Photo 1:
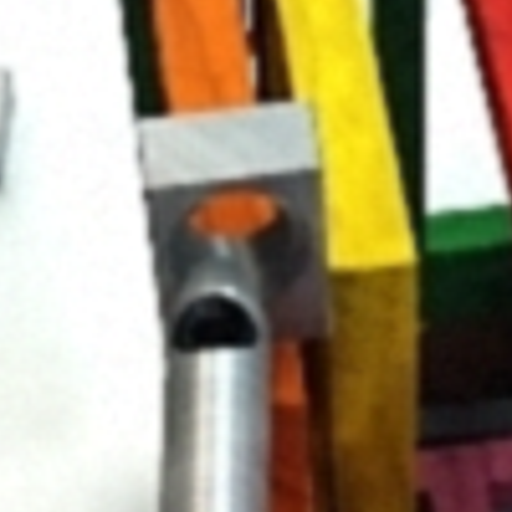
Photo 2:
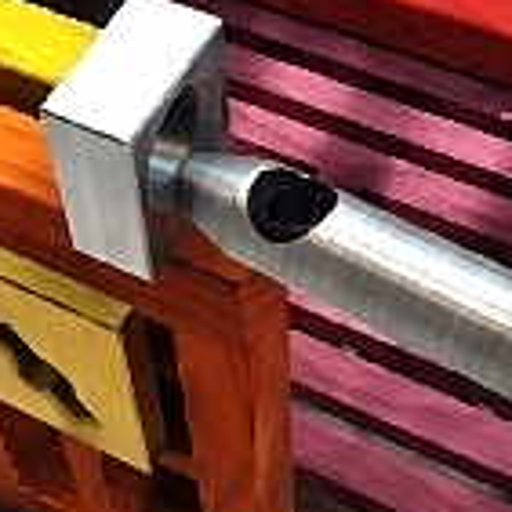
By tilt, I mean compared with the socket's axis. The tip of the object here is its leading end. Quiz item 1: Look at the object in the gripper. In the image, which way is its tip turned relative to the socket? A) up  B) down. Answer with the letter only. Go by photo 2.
A
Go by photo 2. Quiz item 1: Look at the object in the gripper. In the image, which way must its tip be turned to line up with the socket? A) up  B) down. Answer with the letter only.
B
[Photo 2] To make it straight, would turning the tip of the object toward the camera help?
Yes
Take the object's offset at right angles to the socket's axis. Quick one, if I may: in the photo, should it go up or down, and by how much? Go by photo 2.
Up, 2.4 mm
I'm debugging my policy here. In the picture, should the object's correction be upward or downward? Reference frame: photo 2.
Upward
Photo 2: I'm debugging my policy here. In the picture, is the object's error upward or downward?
Downward
